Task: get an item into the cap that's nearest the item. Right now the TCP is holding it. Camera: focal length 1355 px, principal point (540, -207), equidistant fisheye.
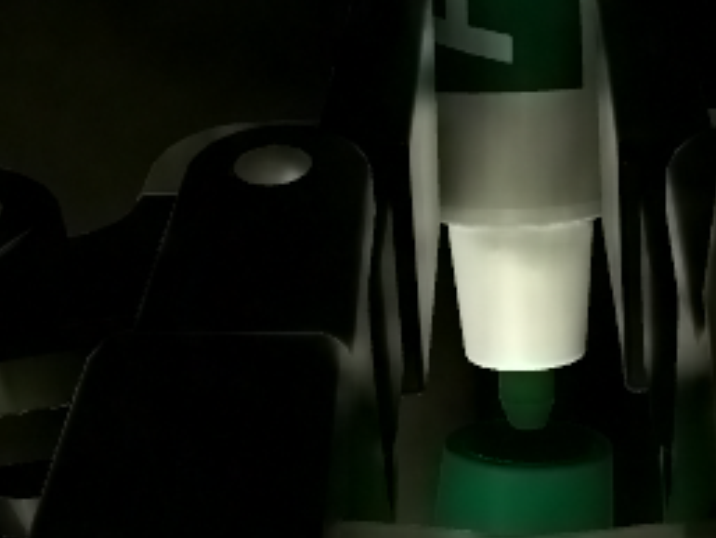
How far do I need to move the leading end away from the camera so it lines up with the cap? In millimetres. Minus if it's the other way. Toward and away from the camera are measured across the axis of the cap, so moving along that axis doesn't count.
2.0
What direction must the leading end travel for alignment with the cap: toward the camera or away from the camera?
Away
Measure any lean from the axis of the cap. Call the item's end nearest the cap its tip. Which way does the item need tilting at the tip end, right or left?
Left
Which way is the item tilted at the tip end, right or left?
Right
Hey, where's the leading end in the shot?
(528, 426)
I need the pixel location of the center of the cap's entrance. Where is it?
(529, 440)
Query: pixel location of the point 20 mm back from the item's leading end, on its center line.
(520, 221)
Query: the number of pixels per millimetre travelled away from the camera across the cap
3.1
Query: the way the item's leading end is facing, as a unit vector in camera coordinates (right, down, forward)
[0.04, 0.99, -0.15]
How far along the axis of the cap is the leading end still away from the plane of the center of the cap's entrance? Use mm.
2.1 mm
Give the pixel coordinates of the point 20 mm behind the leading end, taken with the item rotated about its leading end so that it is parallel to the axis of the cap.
(537, 220)
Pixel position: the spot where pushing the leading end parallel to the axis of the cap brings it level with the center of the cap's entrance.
(527, 447)
